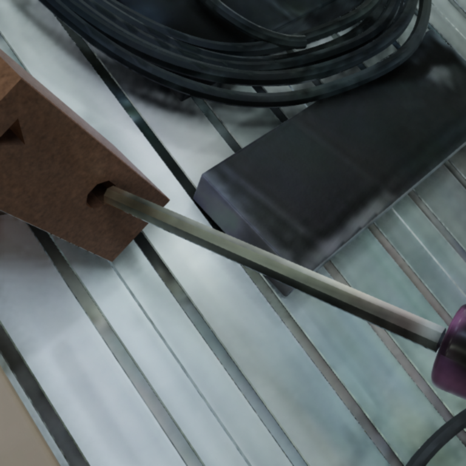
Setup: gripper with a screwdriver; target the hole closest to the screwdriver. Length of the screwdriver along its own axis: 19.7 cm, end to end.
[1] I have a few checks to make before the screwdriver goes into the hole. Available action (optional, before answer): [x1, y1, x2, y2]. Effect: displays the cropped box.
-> [50, 150, 200, 300]
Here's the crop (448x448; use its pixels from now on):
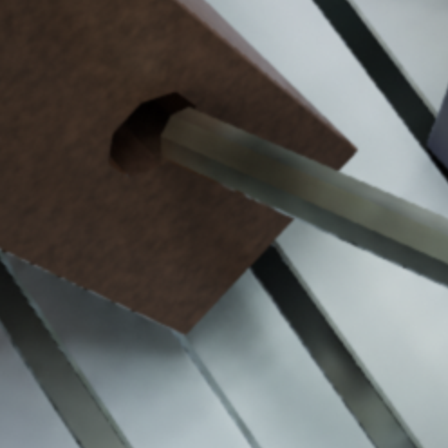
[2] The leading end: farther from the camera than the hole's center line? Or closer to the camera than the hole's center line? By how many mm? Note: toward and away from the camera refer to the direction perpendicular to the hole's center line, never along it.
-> closer, 1.5 mm
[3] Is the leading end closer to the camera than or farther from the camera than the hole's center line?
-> closer
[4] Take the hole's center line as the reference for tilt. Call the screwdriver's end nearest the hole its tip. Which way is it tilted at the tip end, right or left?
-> left
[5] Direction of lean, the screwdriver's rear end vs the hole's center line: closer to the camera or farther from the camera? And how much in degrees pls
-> closer, 9°
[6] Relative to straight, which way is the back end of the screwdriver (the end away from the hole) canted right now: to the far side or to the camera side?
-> Camera side
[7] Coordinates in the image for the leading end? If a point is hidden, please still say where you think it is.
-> (181, 135)
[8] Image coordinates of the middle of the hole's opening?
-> (152, 134)
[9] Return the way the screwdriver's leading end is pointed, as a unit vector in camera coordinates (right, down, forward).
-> [-0.81, -0.34, 0.48]
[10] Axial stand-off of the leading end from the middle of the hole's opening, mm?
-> 3.5 mm
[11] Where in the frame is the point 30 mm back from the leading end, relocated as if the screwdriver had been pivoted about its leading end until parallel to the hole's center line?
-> (372, 332)
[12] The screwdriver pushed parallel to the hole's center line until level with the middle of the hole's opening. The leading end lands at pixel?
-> (161, 114)
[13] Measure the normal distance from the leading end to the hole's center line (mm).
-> 2.5 mm
